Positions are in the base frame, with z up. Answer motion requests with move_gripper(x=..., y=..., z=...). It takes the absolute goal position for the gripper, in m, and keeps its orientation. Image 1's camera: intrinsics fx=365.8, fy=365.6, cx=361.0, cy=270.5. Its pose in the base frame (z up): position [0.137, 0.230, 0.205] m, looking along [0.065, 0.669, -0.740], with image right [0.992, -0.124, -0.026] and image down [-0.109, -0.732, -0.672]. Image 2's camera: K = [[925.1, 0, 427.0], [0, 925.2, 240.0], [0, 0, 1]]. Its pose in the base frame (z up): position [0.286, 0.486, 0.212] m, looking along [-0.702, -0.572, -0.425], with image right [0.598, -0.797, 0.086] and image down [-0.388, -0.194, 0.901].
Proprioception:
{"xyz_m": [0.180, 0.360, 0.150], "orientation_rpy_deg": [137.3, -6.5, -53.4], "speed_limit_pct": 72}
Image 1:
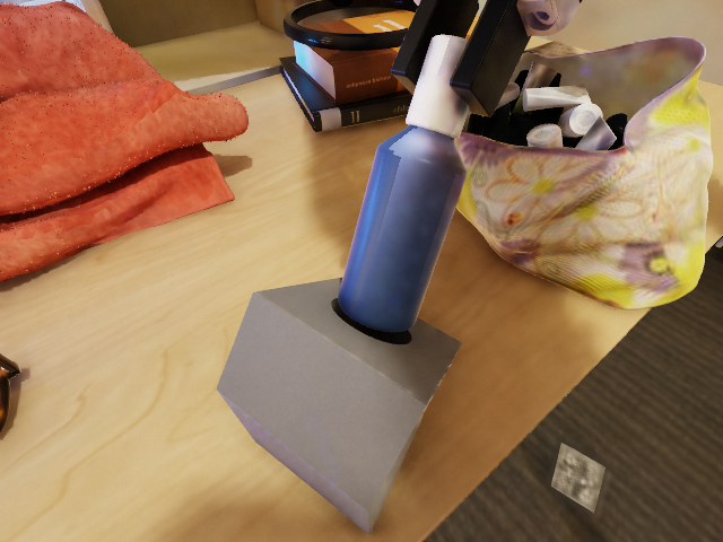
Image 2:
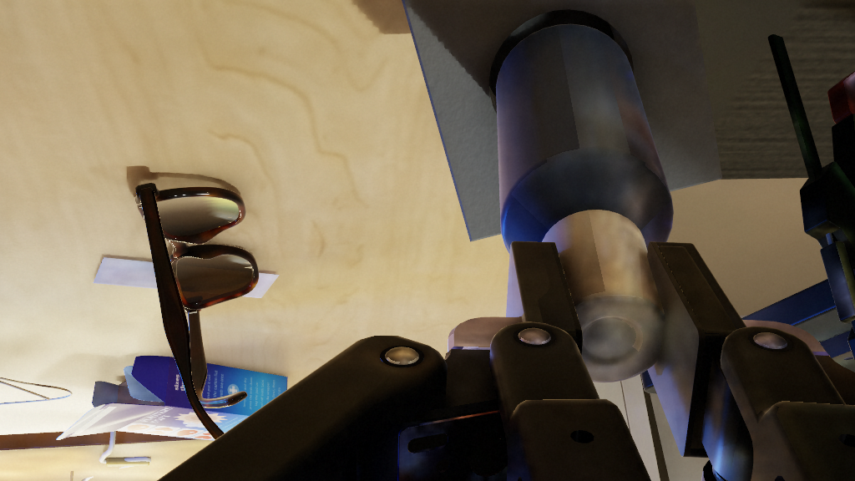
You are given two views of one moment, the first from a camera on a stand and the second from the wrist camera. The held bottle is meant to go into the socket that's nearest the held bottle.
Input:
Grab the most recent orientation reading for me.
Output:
[137.3, -6.5, -53.4]

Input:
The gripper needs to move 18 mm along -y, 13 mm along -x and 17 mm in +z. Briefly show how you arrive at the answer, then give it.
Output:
Now at [0.180, 0.360, 0.150]
Move by [-0.013, -0.018, 0.017]
x: 0.180 - 0.013 = 0.167
y: 0.360 - 0.018 = 0.342
z: 0.150 + 0.017 = 0.167
So: move_gripper(x=0.167, y=0.342, z=0.167)
